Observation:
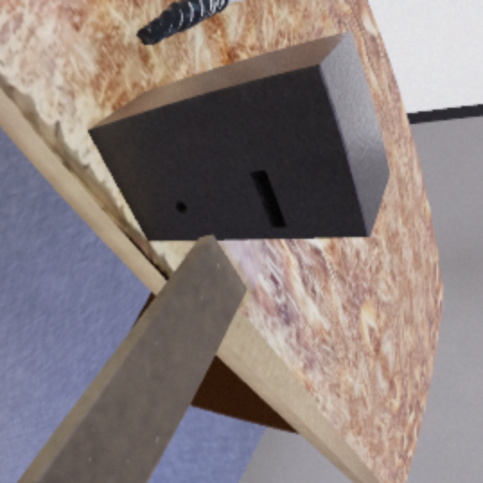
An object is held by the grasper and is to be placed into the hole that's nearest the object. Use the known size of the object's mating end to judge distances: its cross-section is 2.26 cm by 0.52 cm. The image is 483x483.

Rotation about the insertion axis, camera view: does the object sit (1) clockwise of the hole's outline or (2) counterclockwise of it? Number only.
2
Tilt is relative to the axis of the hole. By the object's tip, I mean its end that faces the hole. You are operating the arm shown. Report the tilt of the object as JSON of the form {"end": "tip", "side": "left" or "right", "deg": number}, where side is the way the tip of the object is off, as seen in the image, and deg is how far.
{"end": "tip", "side": "left", "deg": 4.0}
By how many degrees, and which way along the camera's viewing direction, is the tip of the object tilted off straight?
4.4° away from the camera
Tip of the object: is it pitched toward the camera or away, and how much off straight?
Away, 4.4°
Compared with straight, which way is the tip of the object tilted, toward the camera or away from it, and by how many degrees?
Away from the camera, 4.4°
